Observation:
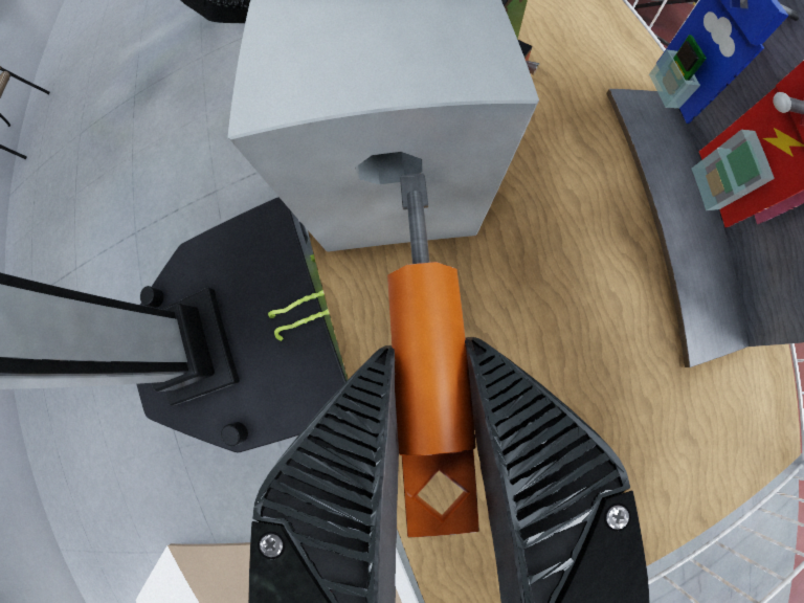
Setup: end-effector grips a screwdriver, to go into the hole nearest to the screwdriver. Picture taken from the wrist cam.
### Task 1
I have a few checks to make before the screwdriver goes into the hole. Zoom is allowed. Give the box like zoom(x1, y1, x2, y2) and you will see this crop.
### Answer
zoom(250, 130, 550, 430)
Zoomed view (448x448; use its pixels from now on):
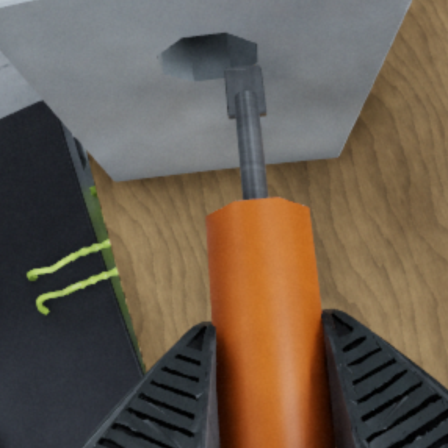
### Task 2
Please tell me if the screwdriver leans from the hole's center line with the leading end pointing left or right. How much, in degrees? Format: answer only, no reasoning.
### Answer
1° right
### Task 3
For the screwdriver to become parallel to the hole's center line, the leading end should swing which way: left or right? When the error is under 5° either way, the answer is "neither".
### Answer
neither
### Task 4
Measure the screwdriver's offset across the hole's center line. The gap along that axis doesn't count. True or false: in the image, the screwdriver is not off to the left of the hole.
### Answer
True
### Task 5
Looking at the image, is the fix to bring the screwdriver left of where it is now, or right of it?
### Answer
The fix is to bring it left.
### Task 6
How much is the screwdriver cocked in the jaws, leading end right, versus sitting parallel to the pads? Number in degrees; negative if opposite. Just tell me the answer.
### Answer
0
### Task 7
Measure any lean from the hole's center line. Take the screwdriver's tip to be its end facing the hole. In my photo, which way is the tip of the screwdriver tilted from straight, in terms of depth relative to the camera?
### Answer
Away from the camera
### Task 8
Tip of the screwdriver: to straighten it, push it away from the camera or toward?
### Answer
Toward
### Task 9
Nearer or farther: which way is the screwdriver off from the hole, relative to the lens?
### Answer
Farther
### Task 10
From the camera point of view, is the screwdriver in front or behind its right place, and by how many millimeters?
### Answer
Behind, 2.3 mm
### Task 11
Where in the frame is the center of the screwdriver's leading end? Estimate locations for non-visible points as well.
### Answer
x=242, y=66
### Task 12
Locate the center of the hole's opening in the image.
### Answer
x=208, y=58
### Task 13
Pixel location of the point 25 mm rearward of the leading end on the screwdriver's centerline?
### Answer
x=252, y=167
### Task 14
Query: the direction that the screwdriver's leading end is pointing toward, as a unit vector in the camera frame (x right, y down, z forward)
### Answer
[-0.07, -0.94, 0.32]
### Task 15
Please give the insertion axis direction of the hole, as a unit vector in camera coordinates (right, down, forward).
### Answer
[-0.10, -0.99, 0.14]
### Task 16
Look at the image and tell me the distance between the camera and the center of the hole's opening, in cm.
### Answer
12.5 cm
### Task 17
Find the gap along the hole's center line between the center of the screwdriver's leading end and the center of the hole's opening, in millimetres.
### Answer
1.7
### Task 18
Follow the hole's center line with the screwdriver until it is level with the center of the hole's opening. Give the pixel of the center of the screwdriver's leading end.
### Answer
x=241, y=59
